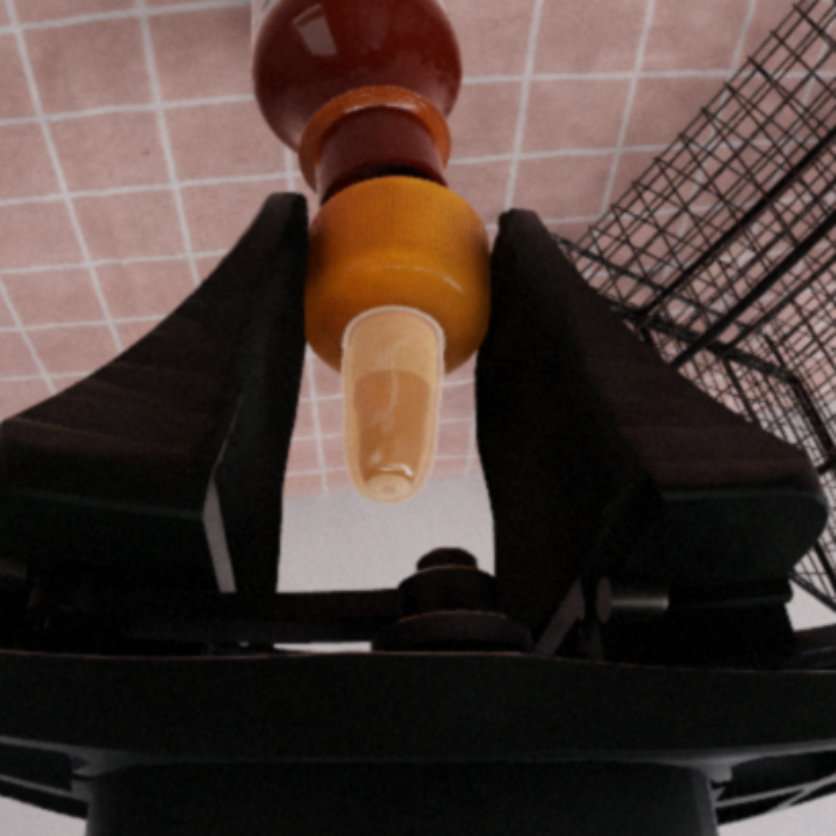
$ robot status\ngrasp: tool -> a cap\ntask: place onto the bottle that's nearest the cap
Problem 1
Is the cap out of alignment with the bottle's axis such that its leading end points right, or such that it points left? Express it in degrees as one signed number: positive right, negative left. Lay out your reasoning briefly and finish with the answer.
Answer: Leading end at x=397, y=250
30 mm back along its center line: x=396, y=382
If it were straight, that would be at x=427, y=388
The difference has a component of 28.9 px left
At about 6.79 px/mm, that's 28.9 / 6.79 = 4.3 mm
Its back end leans asin(4.3 / 30) = 8° that way, so its leading end points right
=> +8

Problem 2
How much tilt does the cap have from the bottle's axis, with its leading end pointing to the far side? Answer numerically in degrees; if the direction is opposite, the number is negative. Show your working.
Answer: Leading end at x=397, y=250
30 mm back along its center line: x=396, y=382
If it were straight, that would be at x=427, y=388
The difference has a component of 10.5 px to the near side
At about 3.9 px/mm, that's 10.5 / 3.9 = 2.7 mm
Its back end leans asin(2.7 / 30) = 5° that way, so its leading end points to the far side
=> +5

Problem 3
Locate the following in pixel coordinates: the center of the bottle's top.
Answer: x=386, y=210

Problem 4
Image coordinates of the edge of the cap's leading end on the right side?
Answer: x=488, y=239

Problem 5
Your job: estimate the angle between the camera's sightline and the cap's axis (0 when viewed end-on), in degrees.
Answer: 40

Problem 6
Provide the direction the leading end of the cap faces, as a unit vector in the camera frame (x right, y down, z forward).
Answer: [-0.01, -0.62, 0.78]

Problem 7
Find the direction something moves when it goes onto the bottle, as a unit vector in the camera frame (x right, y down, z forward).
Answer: [-0.16, -0.67, 0.73]

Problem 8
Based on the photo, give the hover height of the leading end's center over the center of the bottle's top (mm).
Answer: 11.2

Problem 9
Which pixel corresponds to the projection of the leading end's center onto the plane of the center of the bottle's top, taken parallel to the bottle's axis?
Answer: x=388, y=209
